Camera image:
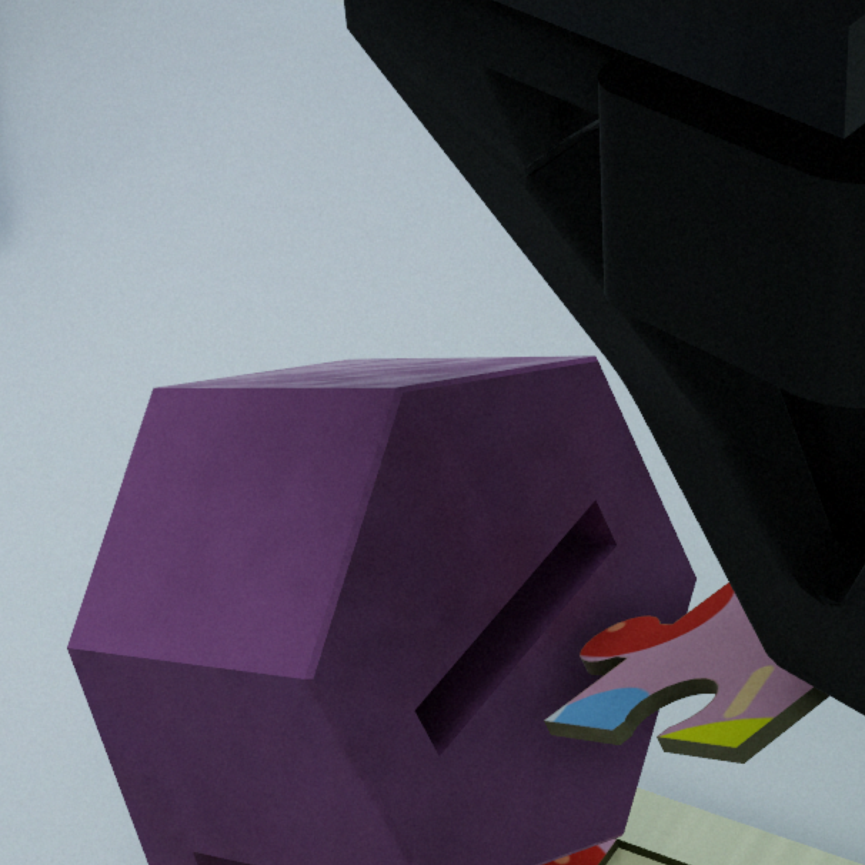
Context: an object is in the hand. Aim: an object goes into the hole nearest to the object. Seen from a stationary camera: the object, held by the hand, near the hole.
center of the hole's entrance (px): (519, 624)
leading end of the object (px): (596, 643)
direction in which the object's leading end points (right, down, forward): [-0.43, -0.03, 0.90]
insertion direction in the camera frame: [-0.65, -0.07, 0.76]
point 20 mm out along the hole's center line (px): (677, 640)
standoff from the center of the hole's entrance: 3 mm
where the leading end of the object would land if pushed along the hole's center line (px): (574, 641)
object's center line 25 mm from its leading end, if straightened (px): (800, 664)

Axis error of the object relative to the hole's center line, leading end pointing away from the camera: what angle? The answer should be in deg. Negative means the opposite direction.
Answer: 15

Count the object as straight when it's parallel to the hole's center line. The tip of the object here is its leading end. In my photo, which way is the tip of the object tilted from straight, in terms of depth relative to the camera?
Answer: Away from the camera

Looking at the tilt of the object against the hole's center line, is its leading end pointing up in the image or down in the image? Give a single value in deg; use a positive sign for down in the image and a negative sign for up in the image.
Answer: 1

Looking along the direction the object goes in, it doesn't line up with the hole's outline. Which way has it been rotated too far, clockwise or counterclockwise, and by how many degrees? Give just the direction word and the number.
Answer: clockwise 7

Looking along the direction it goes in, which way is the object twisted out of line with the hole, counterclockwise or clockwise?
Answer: It's twisted 7° clockwise out of line.

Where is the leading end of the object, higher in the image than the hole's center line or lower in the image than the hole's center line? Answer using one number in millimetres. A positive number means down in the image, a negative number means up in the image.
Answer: 1

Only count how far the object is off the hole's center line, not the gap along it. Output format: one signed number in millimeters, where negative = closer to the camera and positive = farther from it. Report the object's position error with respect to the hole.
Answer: 9

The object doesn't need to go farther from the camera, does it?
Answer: No, it doesn't.

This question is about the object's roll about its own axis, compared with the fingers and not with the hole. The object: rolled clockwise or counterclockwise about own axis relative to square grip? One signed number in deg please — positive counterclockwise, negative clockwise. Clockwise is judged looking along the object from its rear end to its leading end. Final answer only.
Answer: -1
